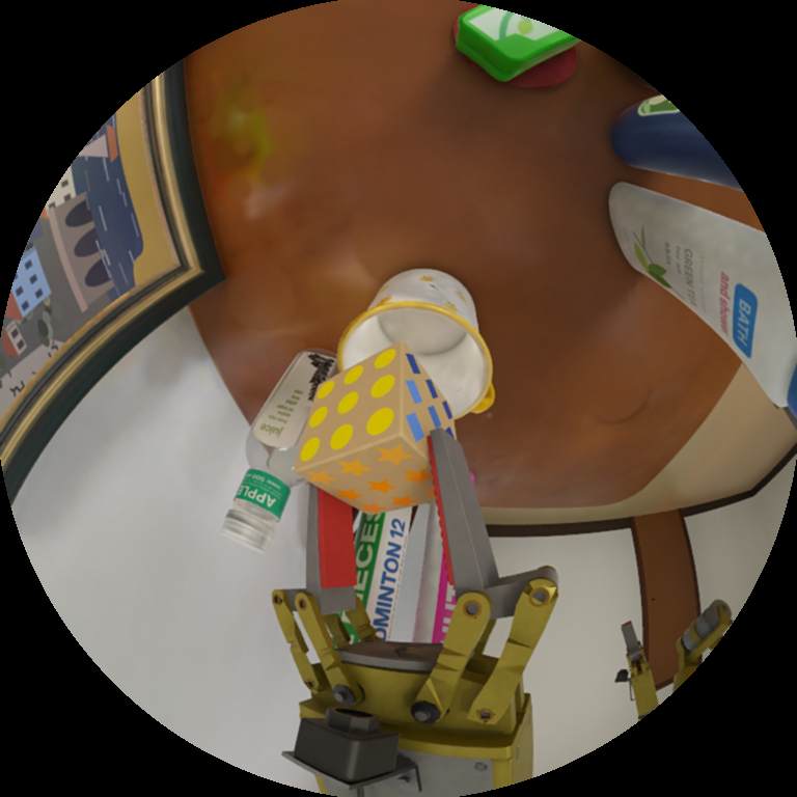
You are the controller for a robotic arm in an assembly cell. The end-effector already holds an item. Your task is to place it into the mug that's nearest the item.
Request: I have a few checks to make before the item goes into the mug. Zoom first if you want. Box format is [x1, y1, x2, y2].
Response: [230, 180, 540, 490]
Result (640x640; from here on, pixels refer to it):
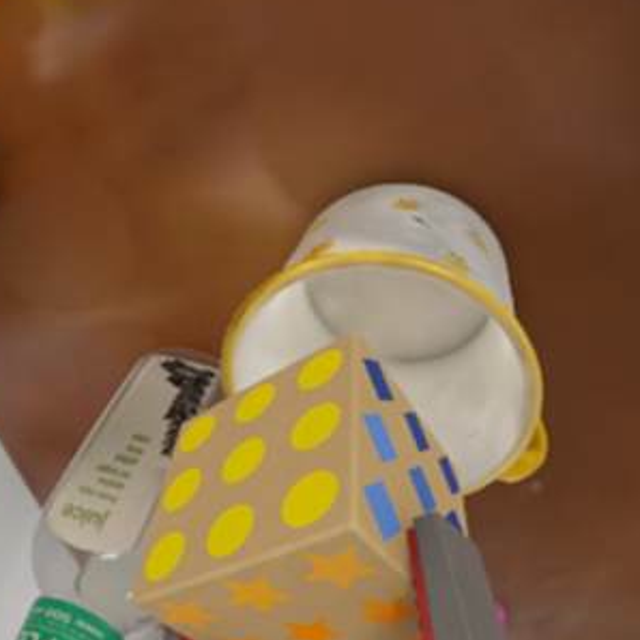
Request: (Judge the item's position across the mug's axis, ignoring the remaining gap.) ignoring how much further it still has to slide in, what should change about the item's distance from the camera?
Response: make it farther
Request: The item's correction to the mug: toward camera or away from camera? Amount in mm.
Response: Away from camera, 5.9 mm.
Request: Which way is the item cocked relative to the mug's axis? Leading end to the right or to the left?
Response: Left
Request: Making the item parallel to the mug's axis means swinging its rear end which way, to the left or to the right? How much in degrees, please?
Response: Left, 8.0°
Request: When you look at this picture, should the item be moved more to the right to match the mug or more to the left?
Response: right
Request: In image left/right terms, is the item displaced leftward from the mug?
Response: Yes
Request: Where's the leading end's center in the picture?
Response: x=323, y=446
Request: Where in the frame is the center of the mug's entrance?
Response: x=376, y=402
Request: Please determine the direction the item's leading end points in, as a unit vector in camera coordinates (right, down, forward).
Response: [0.02, -0.71, 0.70]
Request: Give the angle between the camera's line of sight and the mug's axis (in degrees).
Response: 39.9°
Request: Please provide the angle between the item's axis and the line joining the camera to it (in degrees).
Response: 44.9°
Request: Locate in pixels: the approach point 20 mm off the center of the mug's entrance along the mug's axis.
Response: x=368, y=445
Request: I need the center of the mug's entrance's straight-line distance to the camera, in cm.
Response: 18.2 cm
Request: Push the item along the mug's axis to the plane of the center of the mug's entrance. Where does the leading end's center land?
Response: x=341, y=379
